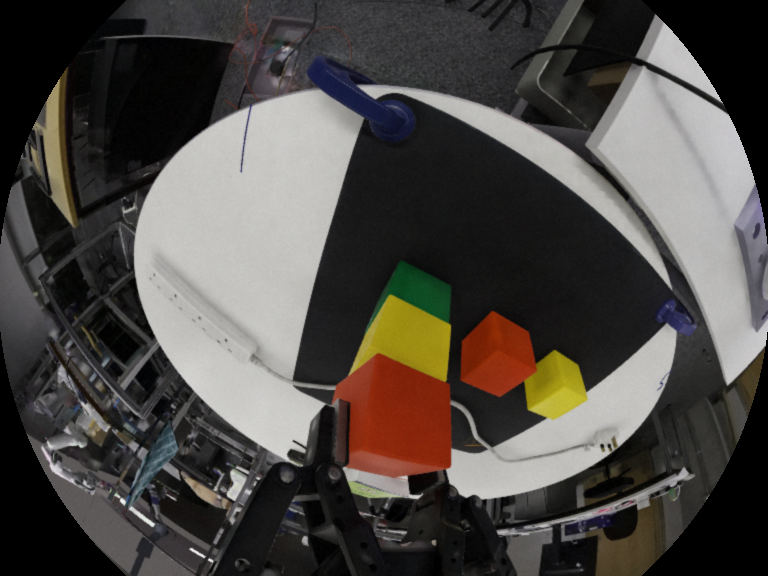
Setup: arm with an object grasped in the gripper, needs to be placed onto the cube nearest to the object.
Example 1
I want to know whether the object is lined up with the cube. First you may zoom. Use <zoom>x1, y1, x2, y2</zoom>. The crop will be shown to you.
<zoom>260, 280, 490, 510</zoom>
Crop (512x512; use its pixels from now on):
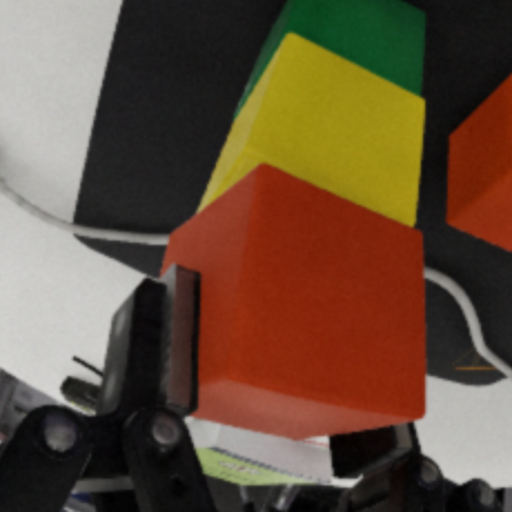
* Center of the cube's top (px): (293,233)
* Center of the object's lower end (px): (291,234)
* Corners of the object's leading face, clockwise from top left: (168,232), (262,157), (425,229), (311,286)
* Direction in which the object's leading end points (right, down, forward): [0.11, -0.65, 0.75]
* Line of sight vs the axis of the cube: 57°
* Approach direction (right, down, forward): [0.23, -0.57, 0.79]
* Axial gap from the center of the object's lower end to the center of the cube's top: 4.5 mm
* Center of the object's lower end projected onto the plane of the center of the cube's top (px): (295,220)
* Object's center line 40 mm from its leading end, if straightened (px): (253,370)

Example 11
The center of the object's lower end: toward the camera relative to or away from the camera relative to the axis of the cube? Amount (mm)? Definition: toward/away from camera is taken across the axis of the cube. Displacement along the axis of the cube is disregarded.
Toward, 6.8 mm

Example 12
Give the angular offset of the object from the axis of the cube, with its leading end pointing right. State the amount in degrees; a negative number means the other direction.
-8

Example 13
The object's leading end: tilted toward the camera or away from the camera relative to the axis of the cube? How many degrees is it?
Toward, 4°

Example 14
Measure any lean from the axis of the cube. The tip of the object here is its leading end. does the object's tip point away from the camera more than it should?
no

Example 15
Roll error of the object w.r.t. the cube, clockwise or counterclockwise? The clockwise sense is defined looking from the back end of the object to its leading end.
Clockwise
